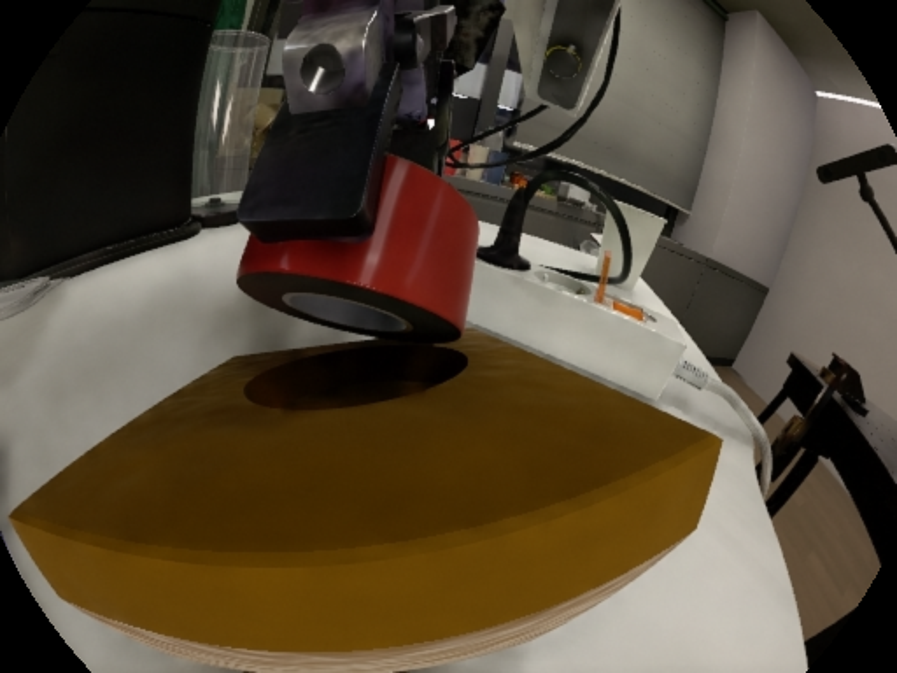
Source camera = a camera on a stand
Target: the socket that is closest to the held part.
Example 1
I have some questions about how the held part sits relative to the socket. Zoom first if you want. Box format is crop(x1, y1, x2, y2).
crop(140, 180, 600, 640)
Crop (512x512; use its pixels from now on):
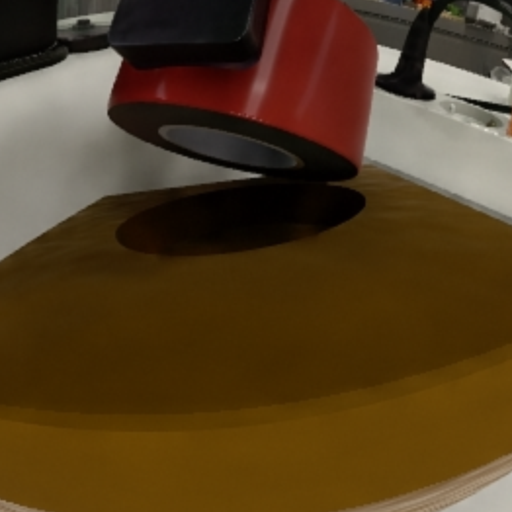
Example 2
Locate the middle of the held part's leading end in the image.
[230, 150]
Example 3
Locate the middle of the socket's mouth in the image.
[239, 209]
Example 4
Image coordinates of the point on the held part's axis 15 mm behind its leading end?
[248, 81]
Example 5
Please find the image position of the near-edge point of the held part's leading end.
[244, 116]
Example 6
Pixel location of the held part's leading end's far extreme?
[223, 167]
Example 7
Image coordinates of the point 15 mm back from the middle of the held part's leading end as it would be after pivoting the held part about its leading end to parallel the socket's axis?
[223, 75]
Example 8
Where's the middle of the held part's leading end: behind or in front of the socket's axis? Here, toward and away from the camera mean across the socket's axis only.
in front
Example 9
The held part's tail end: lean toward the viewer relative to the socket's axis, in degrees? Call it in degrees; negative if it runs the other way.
-16
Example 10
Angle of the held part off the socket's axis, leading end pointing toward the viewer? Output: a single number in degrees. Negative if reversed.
16
